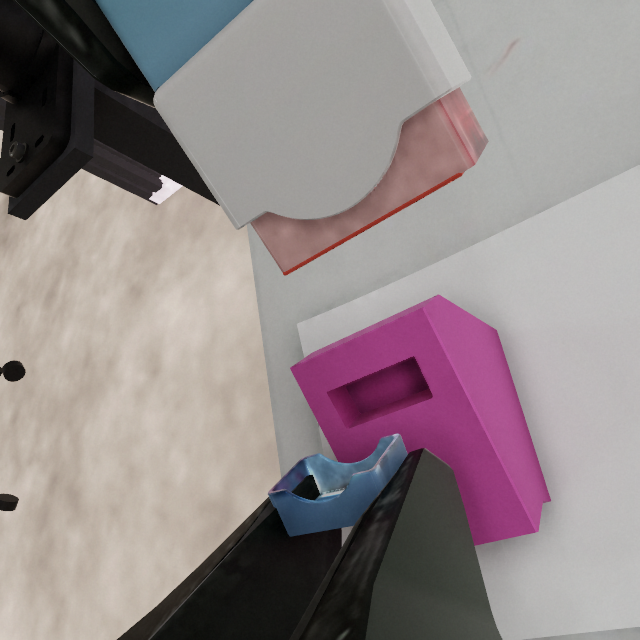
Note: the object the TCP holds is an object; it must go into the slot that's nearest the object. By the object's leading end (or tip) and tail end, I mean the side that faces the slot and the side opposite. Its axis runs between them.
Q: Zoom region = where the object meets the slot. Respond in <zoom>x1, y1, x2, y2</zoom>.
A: <zoom>220, 270, 480, 530</zoom>
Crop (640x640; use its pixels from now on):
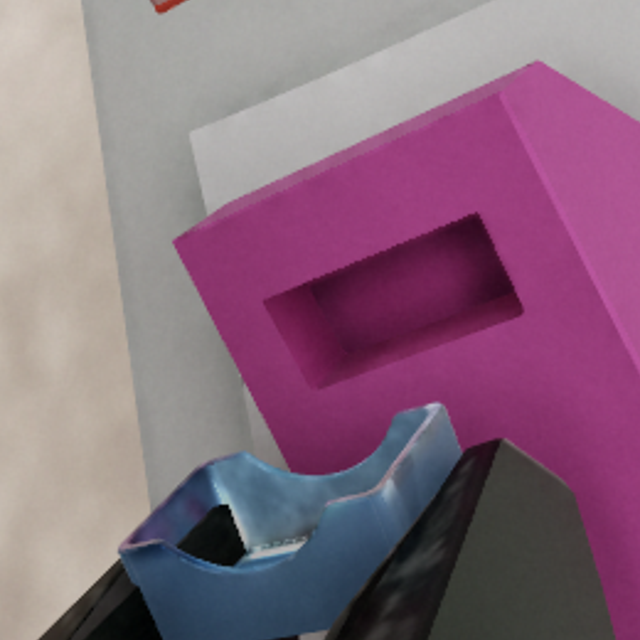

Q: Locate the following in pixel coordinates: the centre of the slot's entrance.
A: (389, 306)

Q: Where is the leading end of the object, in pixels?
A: (341, 482)

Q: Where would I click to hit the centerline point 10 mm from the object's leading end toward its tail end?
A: (293, 544)

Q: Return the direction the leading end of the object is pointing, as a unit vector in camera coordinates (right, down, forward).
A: [0.42, -0.24, 0.88]

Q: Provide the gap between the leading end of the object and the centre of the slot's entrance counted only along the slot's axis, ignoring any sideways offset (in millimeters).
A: 21

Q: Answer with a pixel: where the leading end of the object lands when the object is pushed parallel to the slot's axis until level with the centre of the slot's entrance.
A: (422, 376)

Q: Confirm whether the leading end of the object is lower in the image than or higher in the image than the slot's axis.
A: lower

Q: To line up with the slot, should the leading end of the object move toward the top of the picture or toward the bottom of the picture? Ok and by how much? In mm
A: 7 mm up

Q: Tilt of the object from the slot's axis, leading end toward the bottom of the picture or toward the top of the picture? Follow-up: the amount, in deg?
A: 0 deg

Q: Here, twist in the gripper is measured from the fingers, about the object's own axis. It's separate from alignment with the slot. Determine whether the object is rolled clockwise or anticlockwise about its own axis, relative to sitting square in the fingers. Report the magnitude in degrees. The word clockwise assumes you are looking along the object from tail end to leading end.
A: 0 deg

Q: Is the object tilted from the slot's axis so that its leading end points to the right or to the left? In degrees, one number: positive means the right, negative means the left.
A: 0

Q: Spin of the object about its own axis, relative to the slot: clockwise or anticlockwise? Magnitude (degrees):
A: 4 deg clockwise

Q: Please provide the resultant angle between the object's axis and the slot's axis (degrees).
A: 0
